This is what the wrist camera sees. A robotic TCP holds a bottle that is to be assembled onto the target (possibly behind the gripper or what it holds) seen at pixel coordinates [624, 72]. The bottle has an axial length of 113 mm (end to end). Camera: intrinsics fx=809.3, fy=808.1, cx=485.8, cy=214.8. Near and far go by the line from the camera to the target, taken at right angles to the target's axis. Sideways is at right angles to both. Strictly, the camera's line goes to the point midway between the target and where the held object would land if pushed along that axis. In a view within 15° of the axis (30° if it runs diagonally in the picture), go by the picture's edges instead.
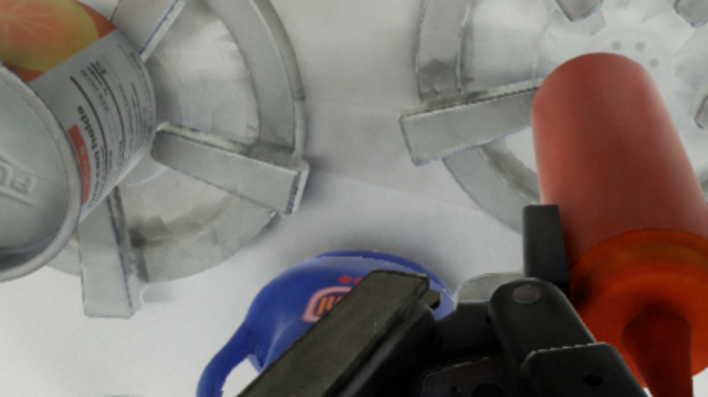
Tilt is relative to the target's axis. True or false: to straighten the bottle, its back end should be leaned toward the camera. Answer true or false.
true
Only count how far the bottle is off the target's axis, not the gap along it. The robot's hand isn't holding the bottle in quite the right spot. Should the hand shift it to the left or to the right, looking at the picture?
It should shift it to the right.
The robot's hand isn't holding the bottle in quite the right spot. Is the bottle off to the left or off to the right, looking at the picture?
It's off to the left.
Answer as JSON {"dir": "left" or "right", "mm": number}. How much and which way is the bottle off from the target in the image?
{"dir": "left", "mm": 12.4}
